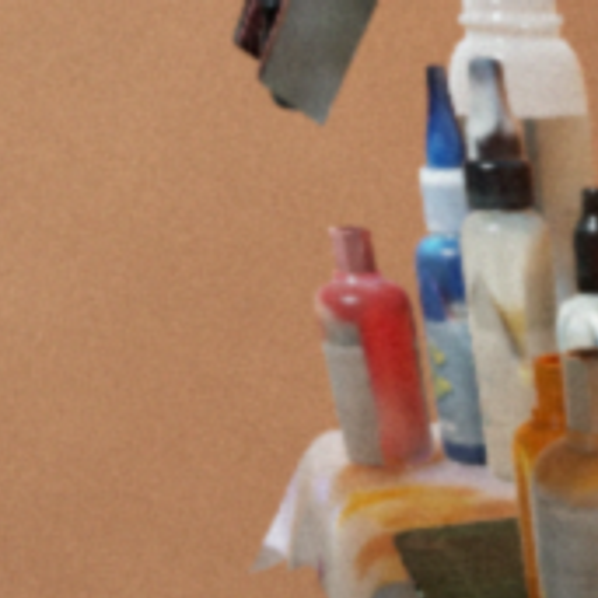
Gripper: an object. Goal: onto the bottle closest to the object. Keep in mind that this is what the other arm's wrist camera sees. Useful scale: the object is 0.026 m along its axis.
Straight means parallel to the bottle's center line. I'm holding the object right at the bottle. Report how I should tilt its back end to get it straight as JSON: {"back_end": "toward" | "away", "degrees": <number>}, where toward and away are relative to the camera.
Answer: {"back_end": "away", "degrees": 19}

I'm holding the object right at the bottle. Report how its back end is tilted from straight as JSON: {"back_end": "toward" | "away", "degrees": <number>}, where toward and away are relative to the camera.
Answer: {"back_end": "toward", "degrees": 19}

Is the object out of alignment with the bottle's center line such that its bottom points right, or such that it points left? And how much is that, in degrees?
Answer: right, 4 deg

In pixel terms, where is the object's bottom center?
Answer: (301, 97)

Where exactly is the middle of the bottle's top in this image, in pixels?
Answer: (349, 229)

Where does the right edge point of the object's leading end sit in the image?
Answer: (329, 94)

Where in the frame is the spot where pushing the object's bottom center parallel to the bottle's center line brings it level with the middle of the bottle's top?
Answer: (326, 228)
